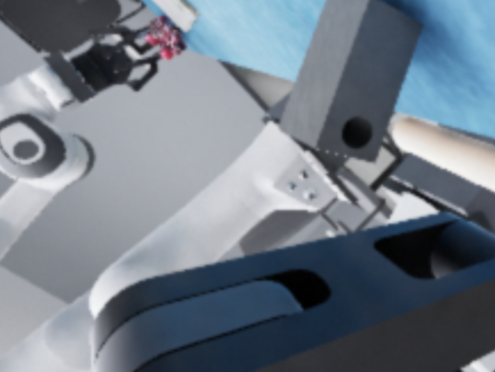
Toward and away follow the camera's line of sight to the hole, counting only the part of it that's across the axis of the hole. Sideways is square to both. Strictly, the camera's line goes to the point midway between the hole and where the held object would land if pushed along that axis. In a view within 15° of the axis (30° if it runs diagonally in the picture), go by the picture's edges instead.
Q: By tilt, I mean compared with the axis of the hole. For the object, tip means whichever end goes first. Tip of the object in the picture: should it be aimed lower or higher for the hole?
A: lower
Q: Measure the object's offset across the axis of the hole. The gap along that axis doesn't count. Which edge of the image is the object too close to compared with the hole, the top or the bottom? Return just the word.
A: top
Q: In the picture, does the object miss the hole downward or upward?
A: It misses upward in the picture.
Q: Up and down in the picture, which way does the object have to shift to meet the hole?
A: Down
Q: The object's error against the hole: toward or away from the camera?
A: Away
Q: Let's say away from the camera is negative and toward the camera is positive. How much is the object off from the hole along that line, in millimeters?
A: -10.2 mm
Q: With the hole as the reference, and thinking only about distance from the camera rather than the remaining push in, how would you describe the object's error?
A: Further from the camera than the target
